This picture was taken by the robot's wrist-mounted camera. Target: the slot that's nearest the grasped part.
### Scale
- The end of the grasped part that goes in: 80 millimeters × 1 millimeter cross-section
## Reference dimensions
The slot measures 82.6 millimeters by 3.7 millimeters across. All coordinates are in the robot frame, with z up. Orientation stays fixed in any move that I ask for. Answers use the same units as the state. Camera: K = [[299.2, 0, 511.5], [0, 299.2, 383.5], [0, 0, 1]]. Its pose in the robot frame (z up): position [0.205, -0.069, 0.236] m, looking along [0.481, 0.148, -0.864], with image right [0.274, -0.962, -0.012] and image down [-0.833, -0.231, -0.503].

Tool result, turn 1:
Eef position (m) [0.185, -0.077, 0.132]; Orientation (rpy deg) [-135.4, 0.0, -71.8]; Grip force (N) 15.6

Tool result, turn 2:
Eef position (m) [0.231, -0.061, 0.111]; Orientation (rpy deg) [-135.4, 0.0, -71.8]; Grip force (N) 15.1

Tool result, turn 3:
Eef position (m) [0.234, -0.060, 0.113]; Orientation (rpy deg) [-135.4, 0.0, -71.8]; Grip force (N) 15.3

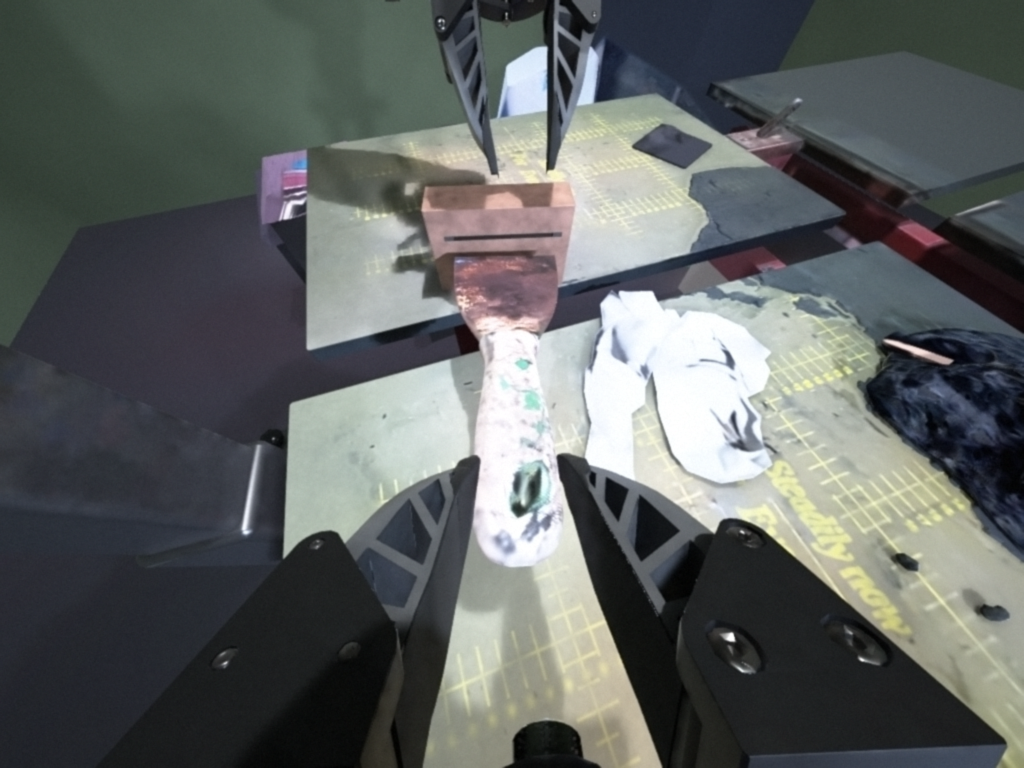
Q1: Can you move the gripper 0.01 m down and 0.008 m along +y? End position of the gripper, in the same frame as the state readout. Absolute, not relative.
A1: [0.234, -0.052, 0.103]

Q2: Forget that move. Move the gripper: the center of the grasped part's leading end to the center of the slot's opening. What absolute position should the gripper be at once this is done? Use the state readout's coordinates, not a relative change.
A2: [0.254, -0.053, 0.116]

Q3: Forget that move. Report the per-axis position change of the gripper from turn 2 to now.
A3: [0.003, 0.001, 0.002]
